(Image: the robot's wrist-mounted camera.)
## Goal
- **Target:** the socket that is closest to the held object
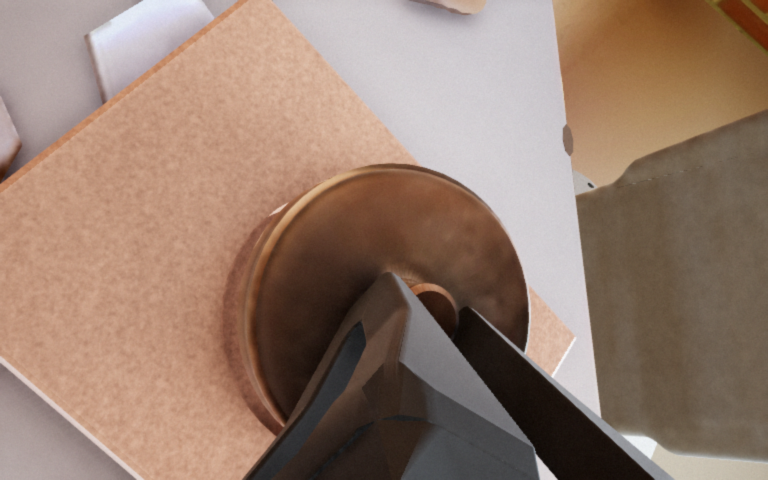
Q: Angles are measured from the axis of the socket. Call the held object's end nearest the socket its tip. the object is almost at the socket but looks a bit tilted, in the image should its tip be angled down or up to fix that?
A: its tip should be angled down.
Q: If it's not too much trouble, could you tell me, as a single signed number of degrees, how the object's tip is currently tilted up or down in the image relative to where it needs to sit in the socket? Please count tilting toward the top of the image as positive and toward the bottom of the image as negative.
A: +8°
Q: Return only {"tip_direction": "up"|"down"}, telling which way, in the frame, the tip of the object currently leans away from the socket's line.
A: {"tip_direction": "up"}
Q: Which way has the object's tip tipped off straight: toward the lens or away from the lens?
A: Away from the lens, by 8°.
